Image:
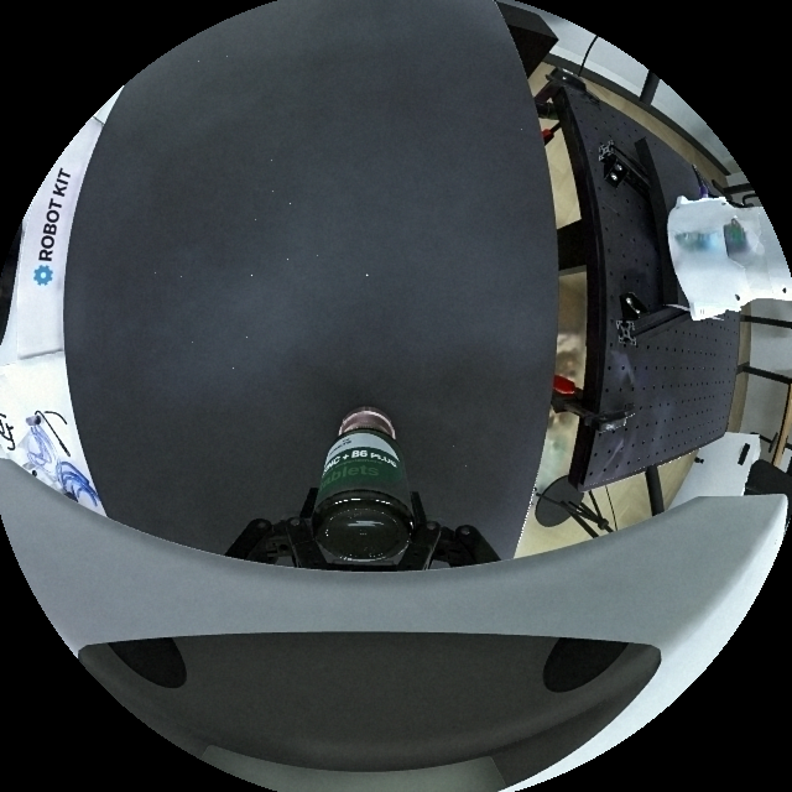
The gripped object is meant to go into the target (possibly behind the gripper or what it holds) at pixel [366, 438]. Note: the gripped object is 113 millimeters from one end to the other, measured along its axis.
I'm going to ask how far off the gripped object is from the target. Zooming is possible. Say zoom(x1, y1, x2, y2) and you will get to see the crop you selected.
zoom(250, 320, 460, 530)
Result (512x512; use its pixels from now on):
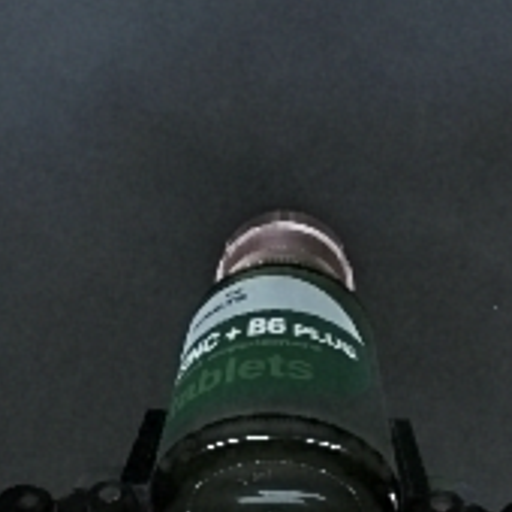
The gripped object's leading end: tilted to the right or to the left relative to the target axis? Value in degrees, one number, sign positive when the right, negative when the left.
0.8
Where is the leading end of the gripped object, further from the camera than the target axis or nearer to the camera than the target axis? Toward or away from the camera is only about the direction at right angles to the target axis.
further
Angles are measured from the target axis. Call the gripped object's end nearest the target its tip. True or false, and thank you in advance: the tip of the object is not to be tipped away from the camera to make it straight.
False
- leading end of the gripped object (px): (282, 303)
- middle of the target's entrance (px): (284, 288)
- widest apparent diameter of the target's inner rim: 126 px
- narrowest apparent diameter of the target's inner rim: 115 px
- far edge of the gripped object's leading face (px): (282, 355)
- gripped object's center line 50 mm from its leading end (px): (279, 379)
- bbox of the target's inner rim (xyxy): [222, 229, 346, 344]
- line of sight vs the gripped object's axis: 29.4°
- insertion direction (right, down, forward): [-0.09, -0.23, 0.97]
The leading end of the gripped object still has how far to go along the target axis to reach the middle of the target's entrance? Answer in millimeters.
Can't tell exactly at this size: roughly 0 to 16 mm. A closer look would help.
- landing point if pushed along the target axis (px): (282, 298)
